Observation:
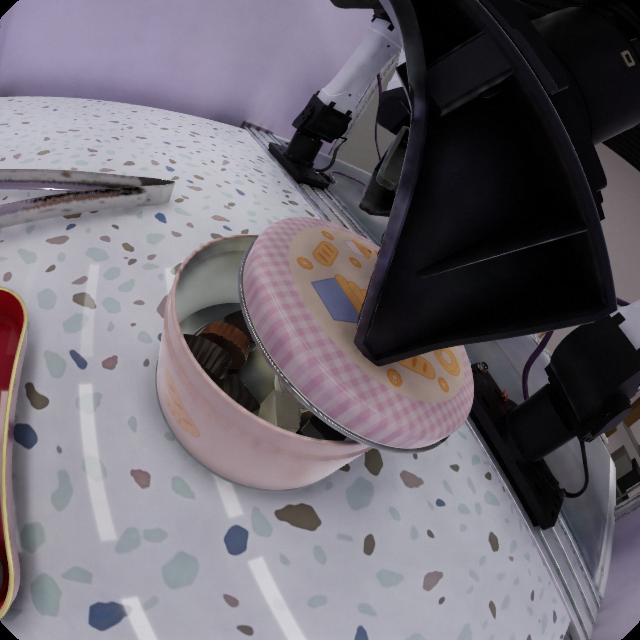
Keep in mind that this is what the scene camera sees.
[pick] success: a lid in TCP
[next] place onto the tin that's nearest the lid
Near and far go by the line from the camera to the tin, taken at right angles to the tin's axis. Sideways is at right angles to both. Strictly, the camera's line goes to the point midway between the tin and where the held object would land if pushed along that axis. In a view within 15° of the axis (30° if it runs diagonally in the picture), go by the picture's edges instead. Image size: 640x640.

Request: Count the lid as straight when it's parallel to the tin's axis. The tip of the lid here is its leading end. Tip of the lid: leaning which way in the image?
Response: Left
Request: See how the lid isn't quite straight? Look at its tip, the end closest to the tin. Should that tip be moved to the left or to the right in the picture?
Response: Right
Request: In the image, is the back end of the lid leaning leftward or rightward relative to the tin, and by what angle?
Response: Rightward, 4°
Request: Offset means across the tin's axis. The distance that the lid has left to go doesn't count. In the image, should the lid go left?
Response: Yes
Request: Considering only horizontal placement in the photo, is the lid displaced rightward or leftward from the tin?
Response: It's displaced rightward.
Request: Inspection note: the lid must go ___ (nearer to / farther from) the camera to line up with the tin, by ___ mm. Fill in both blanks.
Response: Nearer to, 13 mm
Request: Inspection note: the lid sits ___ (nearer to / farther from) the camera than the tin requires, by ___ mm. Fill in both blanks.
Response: Farther from, 13 mm
